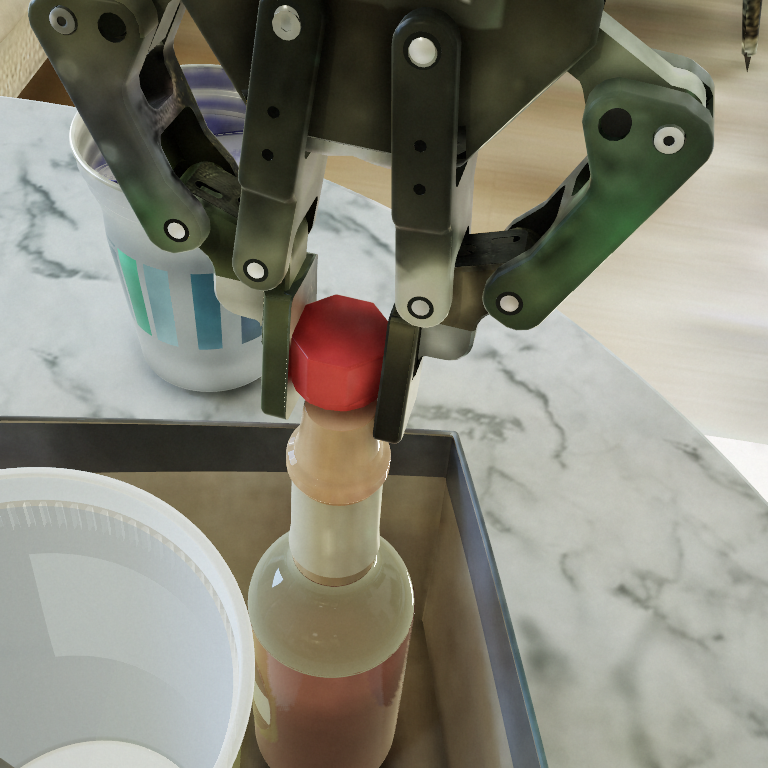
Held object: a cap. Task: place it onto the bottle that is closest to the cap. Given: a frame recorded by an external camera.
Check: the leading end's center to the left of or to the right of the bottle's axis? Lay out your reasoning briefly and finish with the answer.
Leading end at [339, 373], bottle at [341, 403]
Gap along the axis ≈ 2.3 mm
Pushed straight on, it lands at [339, 380]
Its miss has a component of 3.2 px to the left
Scale that way ≈ 4.14 px/mm
Offset = 3.2 / 4.14 = 0.8 mm
So: left
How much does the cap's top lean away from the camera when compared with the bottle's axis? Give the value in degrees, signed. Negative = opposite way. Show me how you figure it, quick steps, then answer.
Leading end at [339, 373]
10 mm back along its center line: [340, 345]
If it were straight, that would be at [340, 344]
The difference has a component of 0.5 px nearer to the camera
At about 3.0 px/mm, that's 0.5 / 3.0 = 0.2 mm
Its top leans asin(0.2 / 10) = 1° that way, so its leading end points further from the camera
So: -1
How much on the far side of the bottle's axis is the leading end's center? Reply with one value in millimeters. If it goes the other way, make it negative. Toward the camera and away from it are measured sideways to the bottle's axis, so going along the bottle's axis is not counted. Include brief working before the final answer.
Leading end at [339, 373], bottle at [341, 403]
Gap along the axis ≈ 2.3 mm
Pushed straight on, it lands at [339, 380]
Its miss has a component of 23.0 px further from the camera
Scale that way ≈ 3.05 px/mm
Offset = 23.0 / 3.05 = 7.5 mm
So: +7.5
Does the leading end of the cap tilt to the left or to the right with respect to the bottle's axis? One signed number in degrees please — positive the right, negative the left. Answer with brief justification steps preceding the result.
Leading end at [339, 373]
10 mm back along its center line: [340, 345]
If it were straight, that would be at [340, 344]
The difference has a component of 0.1 px to the right
At about 4.25 px/mm, that's 0.1 / 4.25 = 0.0 mm
Its top leans asin(0.0 / 10) = 0° that way
So: 0
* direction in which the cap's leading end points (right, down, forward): [-0.07, 0.67, 0.74]
